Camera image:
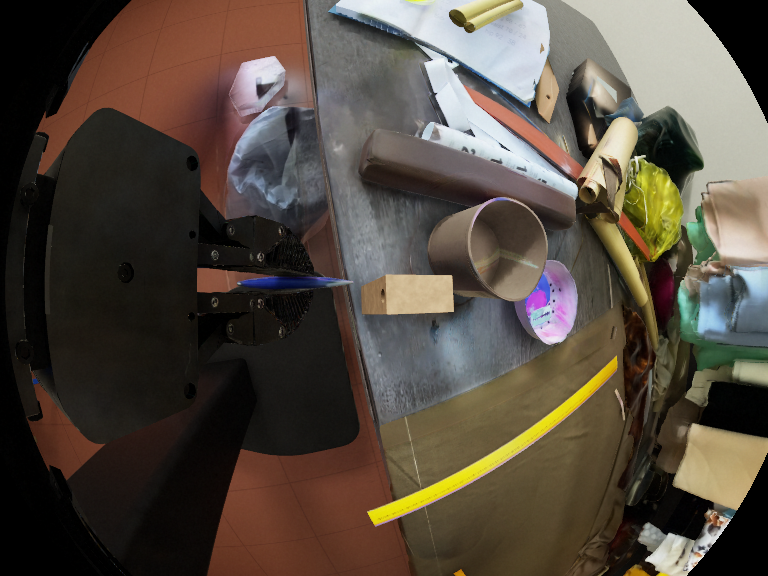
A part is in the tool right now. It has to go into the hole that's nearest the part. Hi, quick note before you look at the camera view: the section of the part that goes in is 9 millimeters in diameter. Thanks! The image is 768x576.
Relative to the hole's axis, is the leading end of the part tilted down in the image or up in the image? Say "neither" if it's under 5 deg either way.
neither

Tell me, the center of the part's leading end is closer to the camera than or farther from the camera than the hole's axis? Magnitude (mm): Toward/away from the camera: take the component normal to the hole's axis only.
Can't tell exactly from this view: probably between 6.0 mm closer and 6.0 mm farther. A closer look or another angle would help.
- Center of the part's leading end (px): (353, 282)
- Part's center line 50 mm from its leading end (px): (284, 282)
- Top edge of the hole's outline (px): (382, 288)
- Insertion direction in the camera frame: [0.96, 0.00, 0.28]
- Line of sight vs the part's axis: 85 deg
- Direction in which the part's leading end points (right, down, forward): [0.98, -0.01, 0.19]
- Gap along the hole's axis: 21.3 mm
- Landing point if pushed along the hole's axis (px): (382, 282)
